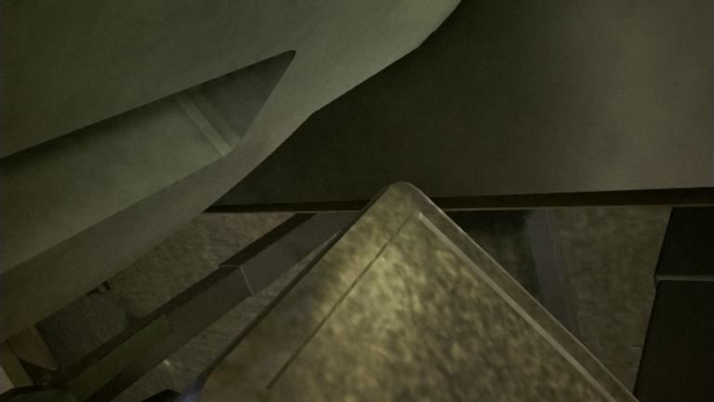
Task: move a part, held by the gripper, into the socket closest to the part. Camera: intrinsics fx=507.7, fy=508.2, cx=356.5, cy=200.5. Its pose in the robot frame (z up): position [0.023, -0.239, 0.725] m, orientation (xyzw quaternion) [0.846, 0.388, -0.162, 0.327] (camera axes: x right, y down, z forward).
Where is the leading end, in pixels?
[276, 292]

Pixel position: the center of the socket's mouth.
[138, 162]

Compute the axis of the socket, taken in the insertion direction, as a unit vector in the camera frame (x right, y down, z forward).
[-0.65, -0.76, 0.02]

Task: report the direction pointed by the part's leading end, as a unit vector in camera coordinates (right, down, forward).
[-0.70, -0.71, 0.04]

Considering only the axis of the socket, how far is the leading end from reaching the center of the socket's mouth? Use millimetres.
29.0 mm

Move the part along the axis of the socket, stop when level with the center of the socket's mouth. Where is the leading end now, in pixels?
[157, 149]

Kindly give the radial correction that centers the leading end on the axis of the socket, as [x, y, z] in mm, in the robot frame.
[0.0, -1.8, 2.9]

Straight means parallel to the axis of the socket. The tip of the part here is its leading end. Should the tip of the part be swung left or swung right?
It should be swung right.

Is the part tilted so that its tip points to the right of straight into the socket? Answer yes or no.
no

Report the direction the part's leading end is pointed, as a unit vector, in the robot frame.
[-1.00, -0.07, 0.04]

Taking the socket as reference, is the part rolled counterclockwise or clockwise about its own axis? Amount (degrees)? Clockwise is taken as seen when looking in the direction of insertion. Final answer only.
Clockwise, 2.1°

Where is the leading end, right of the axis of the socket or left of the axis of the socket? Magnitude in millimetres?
Right, 3.4 mm

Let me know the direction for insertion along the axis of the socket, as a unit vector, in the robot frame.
[-1.00, 0.00, 0.00]

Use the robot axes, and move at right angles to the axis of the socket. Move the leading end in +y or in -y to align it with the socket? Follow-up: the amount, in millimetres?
-y, 1.8 mm

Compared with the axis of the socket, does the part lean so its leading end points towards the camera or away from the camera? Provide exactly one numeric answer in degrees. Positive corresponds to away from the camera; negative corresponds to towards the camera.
2.0
